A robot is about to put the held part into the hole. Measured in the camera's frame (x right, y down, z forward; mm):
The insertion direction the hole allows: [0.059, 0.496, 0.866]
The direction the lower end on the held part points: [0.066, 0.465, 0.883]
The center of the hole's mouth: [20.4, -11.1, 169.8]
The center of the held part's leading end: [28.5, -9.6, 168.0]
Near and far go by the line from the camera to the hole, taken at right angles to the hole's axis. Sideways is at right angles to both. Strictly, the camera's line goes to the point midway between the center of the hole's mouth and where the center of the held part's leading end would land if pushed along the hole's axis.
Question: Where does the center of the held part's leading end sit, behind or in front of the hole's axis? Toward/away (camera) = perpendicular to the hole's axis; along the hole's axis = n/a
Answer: in front

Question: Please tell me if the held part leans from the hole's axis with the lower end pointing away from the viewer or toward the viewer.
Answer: away

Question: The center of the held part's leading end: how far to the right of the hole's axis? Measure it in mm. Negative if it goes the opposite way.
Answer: 8.3
